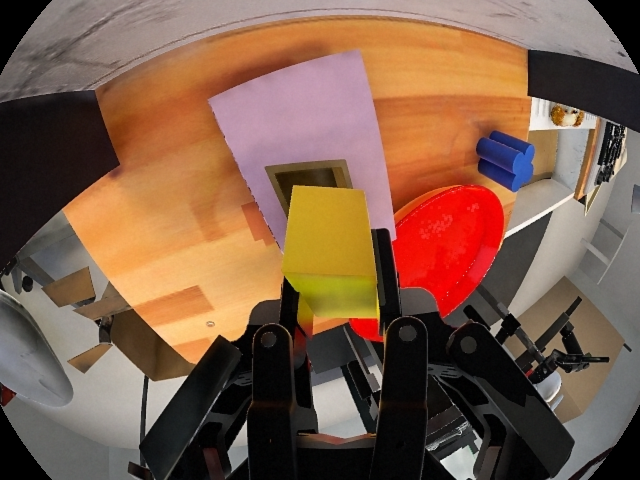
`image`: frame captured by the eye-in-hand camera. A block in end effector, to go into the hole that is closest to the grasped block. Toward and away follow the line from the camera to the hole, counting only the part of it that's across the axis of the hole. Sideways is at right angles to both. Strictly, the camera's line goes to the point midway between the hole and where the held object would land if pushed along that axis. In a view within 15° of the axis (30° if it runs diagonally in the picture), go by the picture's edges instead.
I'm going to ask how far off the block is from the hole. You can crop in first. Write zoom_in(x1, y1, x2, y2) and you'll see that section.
zoom_in(270, 130, 500, 360)
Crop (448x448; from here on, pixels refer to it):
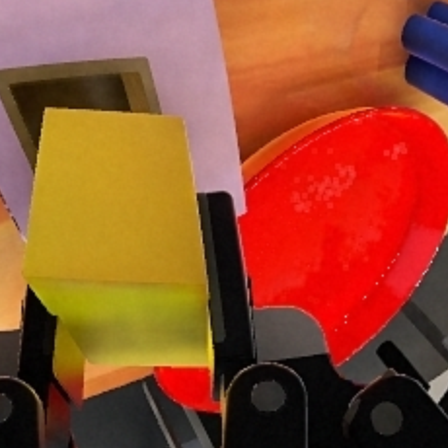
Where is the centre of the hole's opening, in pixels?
(100, 148)
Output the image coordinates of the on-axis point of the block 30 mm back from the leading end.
(137, 287)
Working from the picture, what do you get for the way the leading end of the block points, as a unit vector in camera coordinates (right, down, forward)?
[0.02, -0.79, 0.62]
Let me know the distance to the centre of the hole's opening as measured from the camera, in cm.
11.9 cm
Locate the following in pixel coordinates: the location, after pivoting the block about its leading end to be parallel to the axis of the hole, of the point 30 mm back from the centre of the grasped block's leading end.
(191, 252)
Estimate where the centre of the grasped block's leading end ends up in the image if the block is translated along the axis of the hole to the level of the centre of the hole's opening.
(117, 151)
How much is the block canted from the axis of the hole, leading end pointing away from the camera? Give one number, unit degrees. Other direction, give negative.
-5
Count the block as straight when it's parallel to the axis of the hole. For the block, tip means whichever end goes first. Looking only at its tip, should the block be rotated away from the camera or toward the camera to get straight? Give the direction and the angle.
Away from the camera, 5°
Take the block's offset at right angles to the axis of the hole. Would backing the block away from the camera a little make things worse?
Yes
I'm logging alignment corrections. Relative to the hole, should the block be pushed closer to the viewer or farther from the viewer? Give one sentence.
It should be pushed closer to the viewer.
